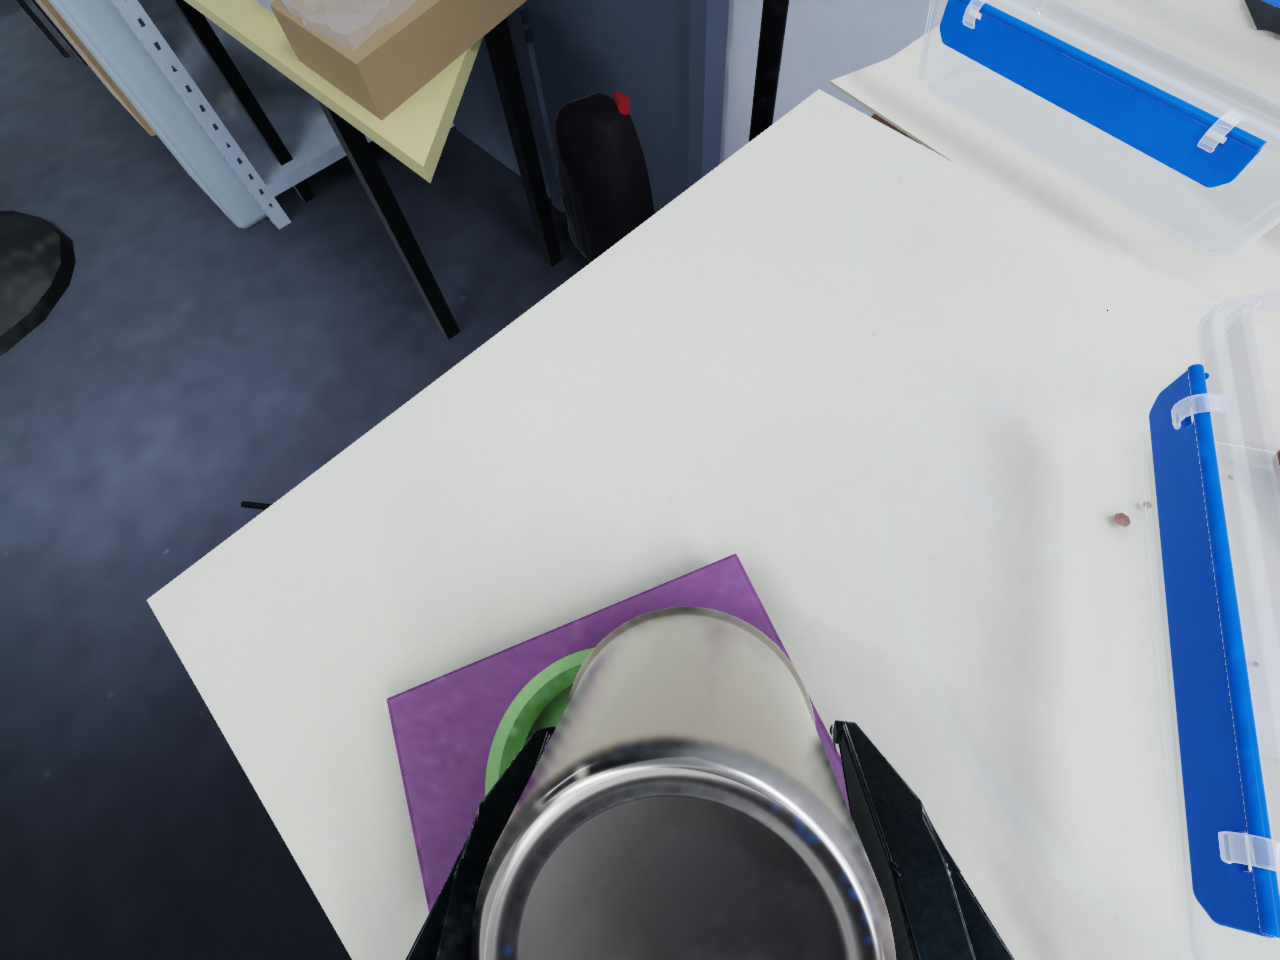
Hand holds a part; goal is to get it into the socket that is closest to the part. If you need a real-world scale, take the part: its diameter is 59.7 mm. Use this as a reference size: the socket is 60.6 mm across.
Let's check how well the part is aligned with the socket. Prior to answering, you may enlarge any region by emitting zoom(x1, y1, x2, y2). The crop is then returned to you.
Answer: zoom(360, 330, 990, 960)
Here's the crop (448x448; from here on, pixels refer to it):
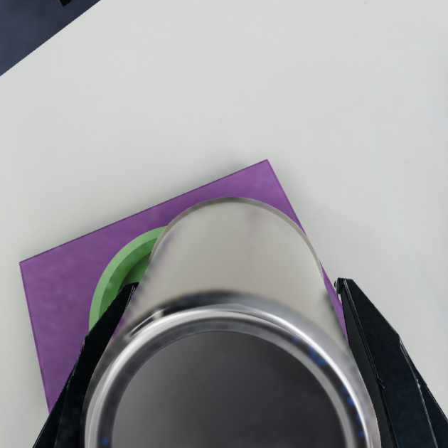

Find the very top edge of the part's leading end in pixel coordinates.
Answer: [229, 196]

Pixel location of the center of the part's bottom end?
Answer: [233, 286]

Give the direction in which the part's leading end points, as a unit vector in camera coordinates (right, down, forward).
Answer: [0.09, 0.08, 0.99]

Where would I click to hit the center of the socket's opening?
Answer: [177, 315]

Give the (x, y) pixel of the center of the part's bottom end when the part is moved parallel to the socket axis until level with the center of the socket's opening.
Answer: [232, 291]

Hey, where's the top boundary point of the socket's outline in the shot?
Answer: [179, 233]

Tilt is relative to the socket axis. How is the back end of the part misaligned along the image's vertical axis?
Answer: Tilted down

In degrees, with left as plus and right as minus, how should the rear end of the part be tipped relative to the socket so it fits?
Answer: -2°

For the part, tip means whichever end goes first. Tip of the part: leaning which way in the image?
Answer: Right

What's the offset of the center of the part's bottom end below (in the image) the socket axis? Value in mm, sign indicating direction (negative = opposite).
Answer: -8.4

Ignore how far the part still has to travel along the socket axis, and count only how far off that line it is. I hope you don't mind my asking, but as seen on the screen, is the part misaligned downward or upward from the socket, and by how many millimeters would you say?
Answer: Upward, 8.4 mm
